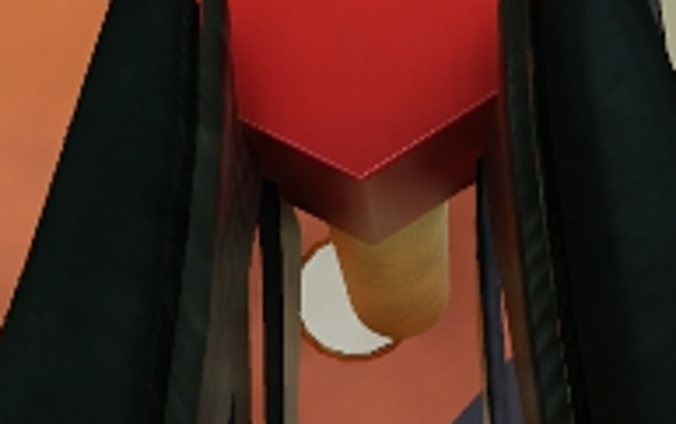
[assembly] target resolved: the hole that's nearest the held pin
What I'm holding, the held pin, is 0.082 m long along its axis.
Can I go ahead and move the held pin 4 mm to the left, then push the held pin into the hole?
No. Swing the held pin's rear end 11 degrees toward the bottom of the picture, pivoting on its leading end. Then make that move, and guide it straight in.
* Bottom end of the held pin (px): [399, 292]
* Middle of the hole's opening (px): [353, 297]
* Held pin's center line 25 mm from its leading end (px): [390, 233]
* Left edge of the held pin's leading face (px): [349, 292]
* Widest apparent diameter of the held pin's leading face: 101 px
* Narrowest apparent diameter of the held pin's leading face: 98 px
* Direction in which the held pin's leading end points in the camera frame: [0.09, 0.18, 0.98]
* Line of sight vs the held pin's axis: 10 degrees
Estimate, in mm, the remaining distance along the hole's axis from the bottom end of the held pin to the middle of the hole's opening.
Unclear from nearly end-on: probably 0 to 14 mm. A look from the side would help.
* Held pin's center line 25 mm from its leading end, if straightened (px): [400, 303]
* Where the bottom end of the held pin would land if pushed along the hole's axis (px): [399, 291]
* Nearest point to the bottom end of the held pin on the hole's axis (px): [352, 298]
